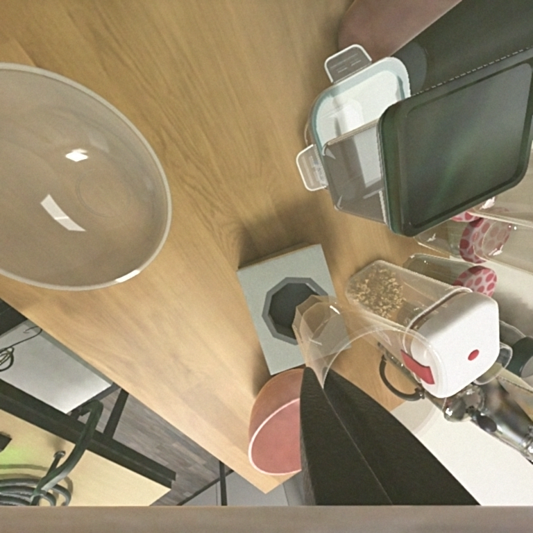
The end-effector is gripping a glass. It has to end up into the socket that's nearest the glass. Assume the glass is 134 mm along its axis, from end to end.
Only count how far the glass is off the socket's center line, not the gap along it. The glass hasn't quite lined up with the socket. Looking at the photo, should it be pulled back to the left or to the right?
It should be pulled back to the left.
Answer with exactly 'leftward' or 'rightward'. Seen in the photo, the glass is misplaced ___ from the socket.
rightward
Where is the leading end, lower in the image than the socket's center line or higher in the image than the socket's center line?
lower
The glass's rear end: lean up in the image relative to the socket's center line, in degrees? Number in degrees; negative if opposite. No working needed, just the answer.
-1
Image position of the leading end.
[319, 320]
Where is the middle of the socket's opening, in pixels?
[296, 310]
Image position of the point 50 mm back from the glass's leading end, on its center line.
[334, 336]
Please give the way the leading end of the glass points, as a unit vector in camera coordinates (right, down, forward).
[-0.06, -0.07, 1.00]
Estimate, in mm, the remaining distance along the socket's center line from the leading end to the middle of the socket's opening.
Unclear at this size: about 0 to 17 mm. A closer look would settle it.
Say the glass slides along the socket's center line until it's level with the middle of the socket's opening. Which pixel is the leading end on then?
[317, 318]
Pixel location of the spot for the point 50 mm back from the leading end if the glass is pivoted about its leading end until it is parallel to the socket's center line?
[334, 335]
